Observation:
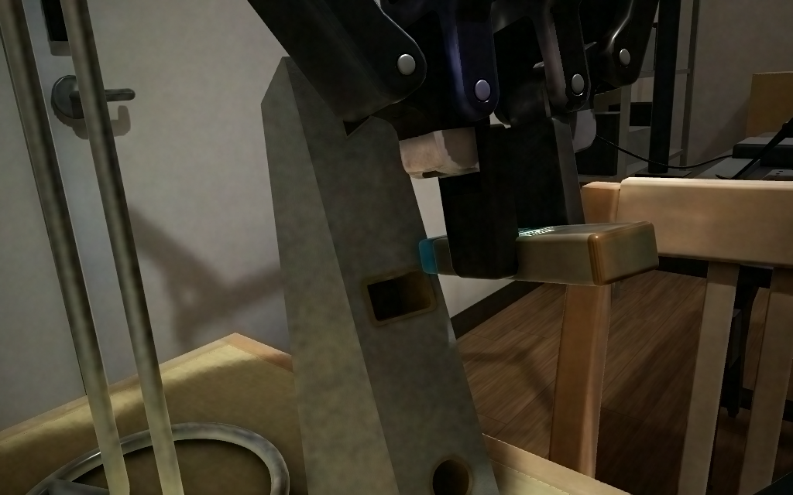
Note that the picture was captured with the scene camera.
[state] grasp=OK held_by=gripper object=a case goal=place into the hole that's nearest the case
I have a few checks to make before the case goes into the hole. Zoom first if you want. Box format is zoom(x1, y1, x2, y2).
zoom(320, 100, 600, 380)
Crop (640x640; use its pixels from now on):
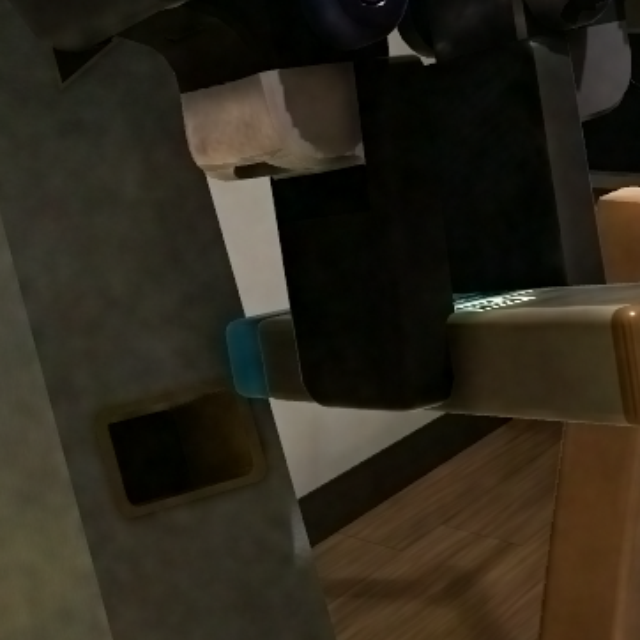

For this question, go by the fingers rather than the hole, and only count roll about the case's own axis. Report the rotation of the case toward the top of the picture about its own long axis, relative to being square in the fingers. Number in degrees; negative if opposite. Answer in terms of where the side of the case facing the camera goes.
0

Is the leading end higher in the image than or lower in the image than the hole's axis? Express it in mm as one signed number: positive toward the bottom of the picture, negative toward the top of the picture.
-8.6

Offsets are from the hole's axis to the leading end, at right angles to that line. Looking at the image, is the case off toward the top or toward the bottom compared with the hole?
It's off toward the top of the image.

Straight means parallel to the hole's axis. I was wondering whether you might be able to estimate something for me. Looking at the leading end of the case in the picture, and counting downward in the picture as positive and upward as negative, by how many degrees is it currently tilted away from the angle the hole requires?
-12°

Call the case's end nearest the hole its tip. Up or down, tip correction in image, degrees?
Down 12°

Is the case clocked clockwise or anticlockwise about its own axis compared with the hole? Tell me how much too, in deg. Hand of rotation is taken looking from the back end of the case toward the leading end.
0°

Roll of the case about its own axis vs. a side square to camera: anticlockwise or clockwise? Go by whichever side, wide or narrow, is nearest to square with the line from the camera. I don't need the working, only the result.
Anticlockwise

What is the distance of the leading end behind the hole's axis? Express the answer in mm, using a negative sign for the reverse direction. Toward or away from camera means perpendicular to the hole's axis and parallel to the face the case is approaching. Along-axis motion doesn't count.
12.7

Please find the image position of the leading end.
(281, 347)

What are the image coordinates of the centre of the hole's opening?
(182, 445)

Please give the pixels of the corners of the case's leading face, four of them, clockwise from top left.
(218, 322), (328, 298), (340, 371), (232, 398)

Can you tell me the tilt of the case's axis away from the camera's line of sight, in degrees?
32°

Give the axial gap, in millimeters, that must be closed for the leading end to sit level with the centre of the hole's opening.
15.0 mm

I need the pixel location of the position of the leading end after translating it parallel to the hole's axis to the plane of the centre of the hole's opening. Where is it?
(233, 366)

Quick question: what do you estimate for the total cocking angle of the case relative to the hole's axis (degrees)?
12°

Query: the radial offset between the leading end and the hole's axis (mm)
15.4 mm
